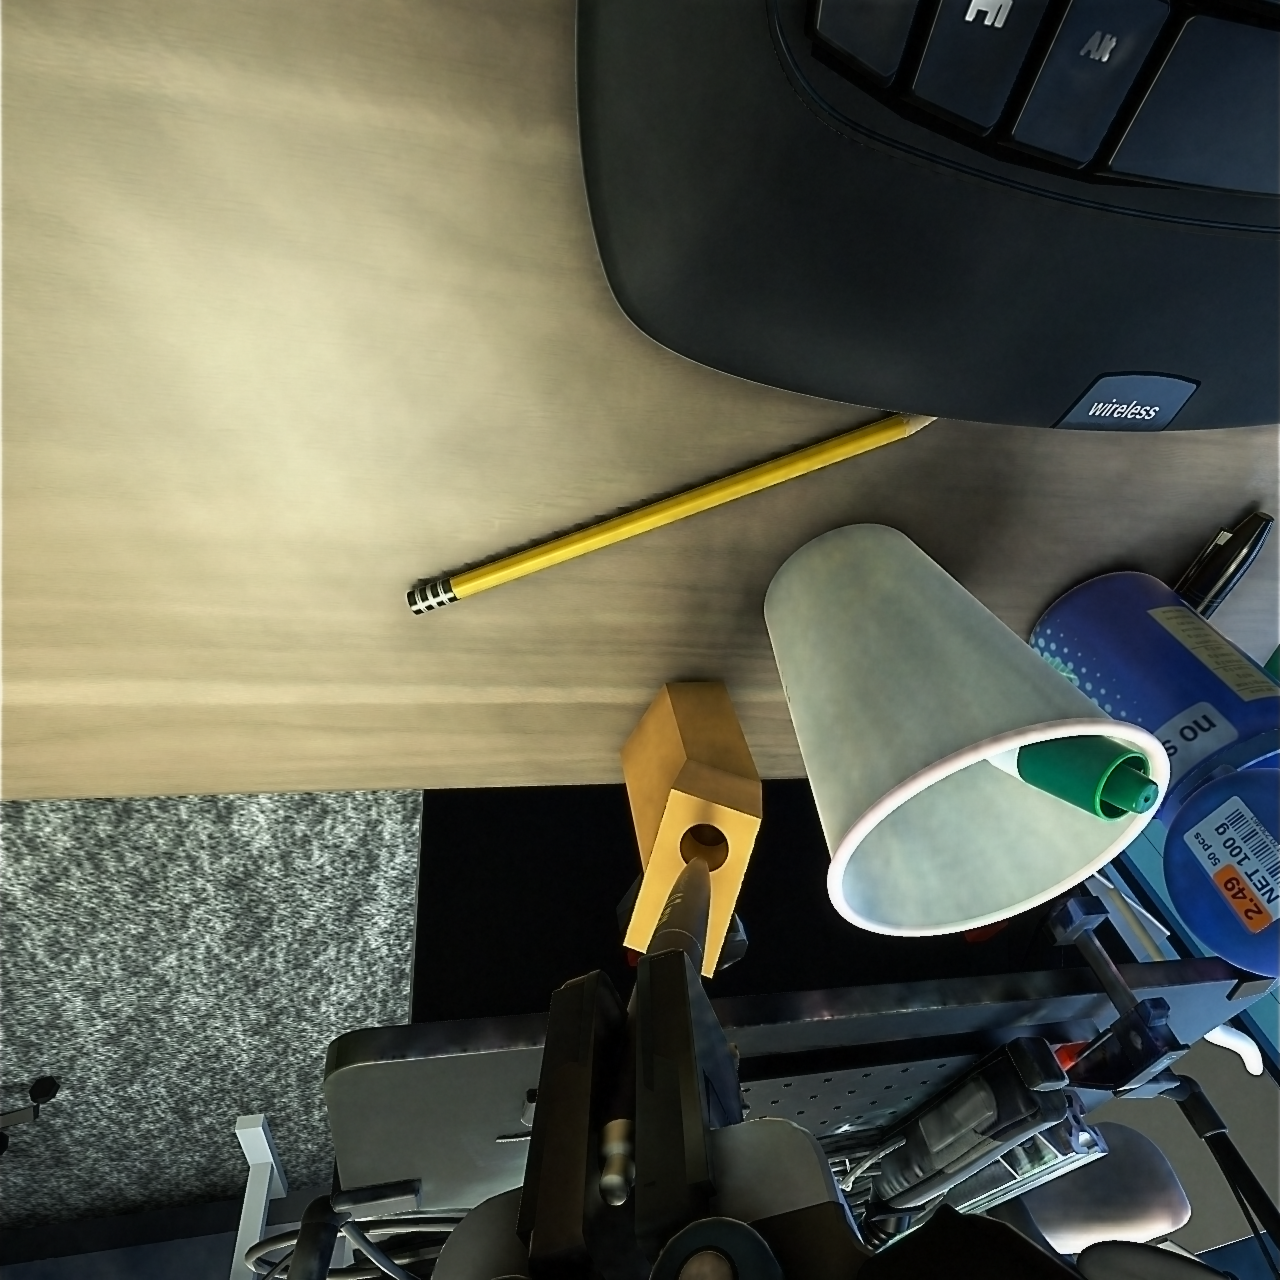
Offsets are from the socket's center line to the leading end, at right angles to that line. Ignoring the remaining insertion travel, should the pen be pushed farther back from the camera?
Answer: No.
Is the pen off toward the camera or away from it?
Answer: away
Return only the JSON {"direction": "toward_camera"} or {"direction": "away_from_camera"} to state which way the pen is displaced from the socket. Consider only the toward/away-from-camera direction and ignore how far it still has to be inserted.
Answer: {"direction": "away_from_camera"}
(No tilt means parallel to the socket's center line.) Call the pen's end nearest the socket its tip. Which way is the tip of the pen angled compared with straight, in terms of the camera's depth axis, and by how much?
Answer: Away from the camera, 4°
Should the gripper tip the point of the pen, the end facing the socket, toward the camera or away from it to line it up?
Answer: Toward the camera
